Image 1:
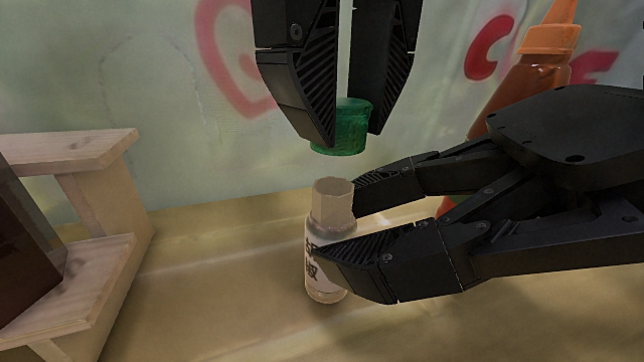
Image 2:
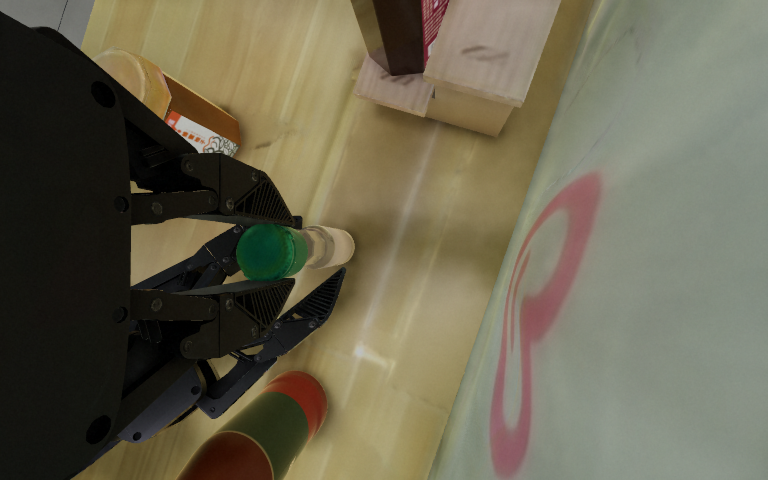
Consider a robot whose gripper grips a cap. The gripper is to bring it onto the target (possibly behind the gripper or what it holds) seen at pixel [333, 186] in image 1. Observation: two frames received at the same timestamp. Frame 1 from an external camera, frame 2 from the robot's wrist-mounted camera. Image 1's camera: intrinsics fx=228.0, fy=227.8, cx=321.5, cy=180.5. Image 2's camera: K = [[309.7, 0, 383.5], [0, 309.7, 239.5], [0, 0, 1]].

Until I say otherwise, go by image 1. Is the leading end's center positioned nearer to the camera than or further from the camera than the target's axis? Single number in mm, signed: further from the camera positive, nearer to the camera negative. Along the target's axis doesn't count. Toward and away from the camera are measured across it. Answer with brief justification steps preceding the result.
Image 1: leading end at (337, 146), target at (333, 186)
Image 2: leading end at (283, 251), target at (297, 247)
Let g be the gap along the axis, d the offset away from image 1's camera, and s the offset to the right in image 1
s ≈ 0.5 mm
In image 1 it looks 23.9 mm out along the axis: 0.86 g + 0.5 d = 23.9
In image 2 it looks 8.4 mm out along the axis: 0.42 g - 0.67 d + 0.62 s = 8.4
Solving: g = 25.5 mm, d = 3.9 mm
=> 3.9
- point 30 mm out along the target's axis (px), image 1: (336, 141)
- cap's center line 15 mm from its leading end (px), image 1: (338, 121)
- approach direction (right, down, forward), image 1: [-0.03, 0.87, 0.49]
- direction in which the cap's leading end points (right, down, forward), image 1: [-0.02, 0.88, 0.47]
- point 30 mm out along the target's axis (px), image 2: (276, 247)
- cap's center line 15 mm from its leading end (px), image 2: (272, 252)
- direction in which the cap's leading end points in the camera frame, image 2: [0.13, 0.02, 0.99]
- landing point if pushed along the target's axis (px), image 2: (300, 251)
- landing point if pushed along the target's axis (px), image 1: (334, 183)
